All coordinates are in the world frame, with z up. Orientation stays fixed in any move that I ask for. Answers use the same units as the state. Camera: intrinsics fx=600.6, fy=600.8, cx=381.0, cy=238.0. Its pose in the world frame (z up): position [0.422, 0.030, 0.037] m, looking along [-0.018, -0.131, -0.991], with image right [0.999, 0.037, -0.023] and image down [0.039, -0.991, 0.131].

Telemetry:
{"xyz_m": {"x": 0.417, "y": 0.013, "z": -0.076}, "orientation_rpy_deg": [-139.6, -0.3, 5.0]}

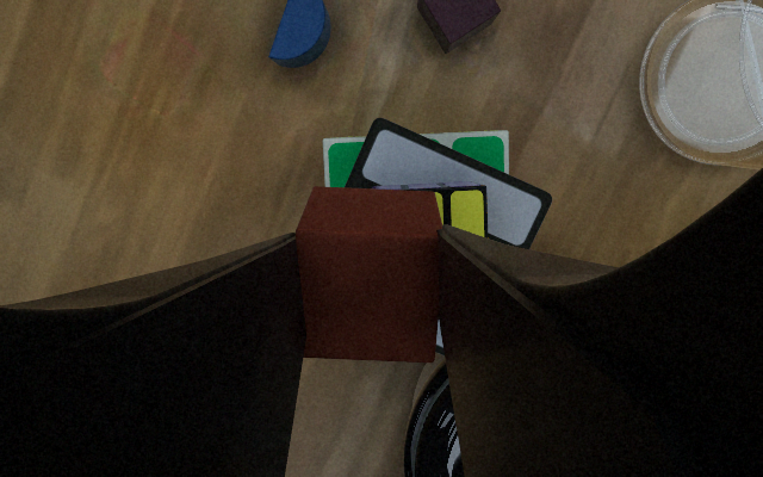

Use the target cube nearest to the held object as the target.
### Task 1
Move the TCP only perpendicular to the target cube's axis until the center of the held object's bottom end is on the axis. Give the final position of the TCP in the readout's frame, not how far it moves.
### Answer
{"x": 0.430, "y": 0.011, "z": -0.076}

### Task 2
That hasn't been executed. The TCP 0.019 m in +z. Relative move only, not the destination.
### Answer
{"x": 0.000, "y": 0.000, "z": 0.019}

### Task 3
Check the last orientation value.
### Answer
[-139.6, -0.3, 5.0]
